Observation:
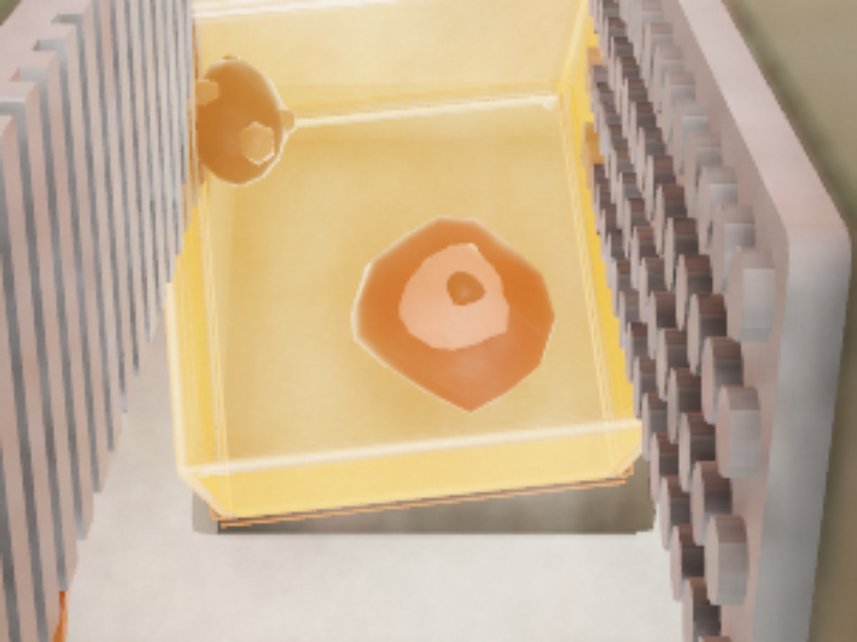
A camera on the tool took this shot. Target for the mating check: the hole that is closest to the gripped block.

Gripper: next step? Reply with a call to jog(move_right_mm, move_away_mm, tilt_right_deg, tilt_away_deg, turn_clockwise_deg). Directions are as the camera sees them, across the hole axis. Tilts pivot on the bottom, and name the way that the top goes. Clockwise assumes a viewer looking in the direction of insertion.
jog(1.7, 0.5, -4, 0, 7)
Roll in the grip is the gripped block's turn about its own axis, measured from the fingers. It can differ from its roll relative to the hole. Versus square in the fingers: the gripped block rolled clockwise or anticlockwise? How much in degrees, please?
Anticlockwise, 6.8°
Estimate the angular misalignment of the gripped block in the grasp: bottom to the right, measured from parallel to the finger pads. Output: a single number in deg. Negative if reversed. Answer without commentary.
0.1
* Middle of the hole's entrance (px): (425, 299)
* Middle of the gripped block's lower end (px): (400, 298)
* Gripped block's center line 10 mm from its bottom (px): (398, 241)
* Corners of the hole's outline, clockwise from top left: (215, 86), (645, 78), (656, 533), (190, 534)
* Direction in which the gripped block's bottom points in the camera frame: [-0.02, 0.33, 0.94]
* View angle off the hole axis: 20.5°
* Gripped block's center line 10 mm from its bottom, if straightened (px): (387, 245)
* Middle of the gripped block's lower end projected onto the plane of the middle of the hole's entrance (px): (403, 310)
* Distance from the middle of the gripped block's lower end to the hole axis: 1.8 mm
